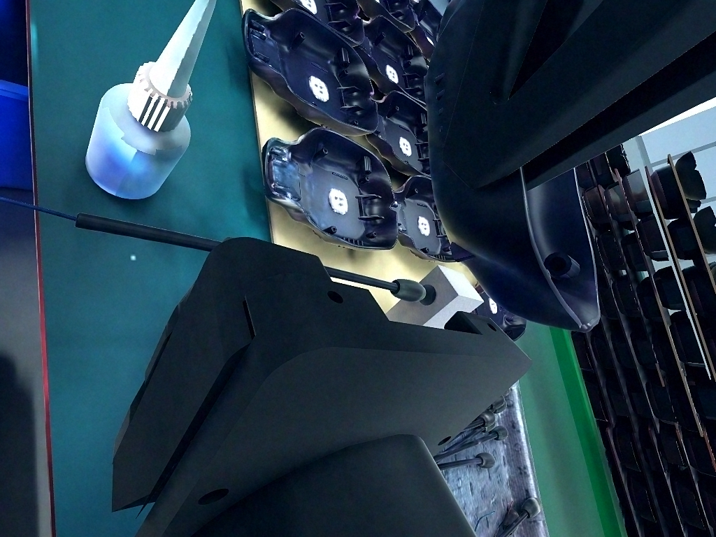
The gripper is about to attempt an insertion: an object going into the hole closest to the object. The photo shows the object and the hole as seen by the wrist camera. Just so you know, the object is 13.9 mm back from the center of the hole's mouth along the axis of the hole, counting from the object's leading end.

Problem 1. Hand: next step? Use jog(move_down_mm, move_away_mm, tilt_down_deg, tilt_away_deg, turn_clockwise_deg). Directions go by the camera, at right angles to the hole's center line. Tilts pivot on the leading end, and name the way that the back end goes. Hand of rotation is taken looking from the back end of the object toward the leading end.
jog(0.1, 4.0, -1, 0, 0)
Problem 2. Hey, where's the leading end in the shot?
(420, 293)
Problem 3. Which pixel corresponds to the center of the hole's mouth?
(426, 294)
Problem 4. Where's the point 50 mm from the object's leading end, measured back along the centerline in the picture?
(370, 282)
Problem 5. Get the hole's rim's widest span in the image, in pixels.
21 px
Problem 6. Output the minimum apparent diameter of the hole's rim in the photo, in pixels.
18 px
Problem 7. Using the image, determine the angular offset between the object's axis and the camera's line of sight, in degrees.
36.3°
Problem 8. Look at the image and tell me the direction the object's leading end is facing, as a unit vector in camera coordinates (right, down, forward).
[0.72, 0.18, 0.67]
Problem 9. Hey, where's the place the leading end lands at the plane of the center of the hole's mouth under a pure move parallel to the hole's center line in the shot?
(431, 295)
